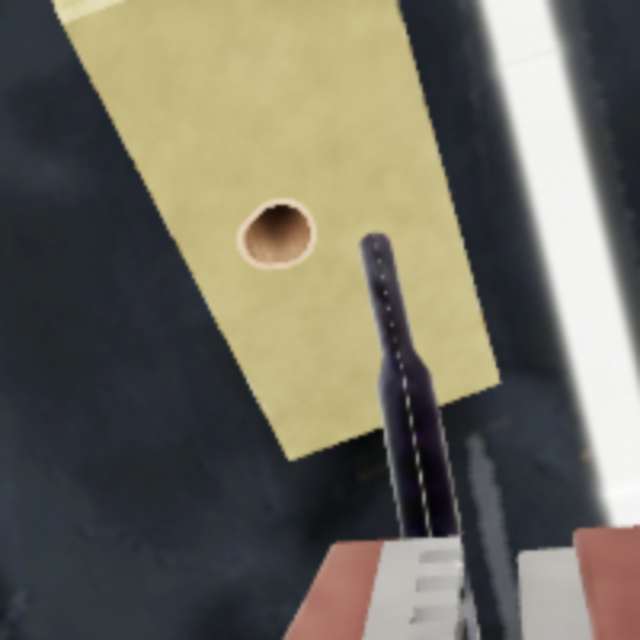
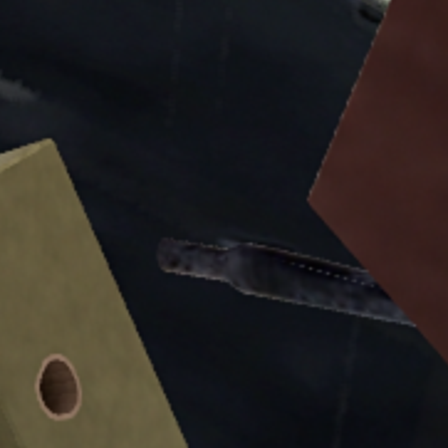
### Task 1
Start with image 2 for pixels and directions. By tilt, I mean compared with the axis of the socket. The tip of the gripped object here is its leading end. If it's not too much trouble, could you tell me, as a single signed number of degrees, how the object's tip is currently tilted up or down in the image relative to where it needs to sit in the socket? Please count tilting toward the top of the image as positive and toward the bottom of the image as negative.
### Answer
+17°

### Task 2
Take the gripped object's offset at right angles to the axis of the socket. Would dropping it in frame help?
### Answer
Yes

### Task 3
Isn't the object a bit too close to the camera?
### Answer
No

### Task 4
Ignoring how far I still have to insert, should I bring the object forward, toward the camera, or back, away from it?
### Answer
I should bring it forward.
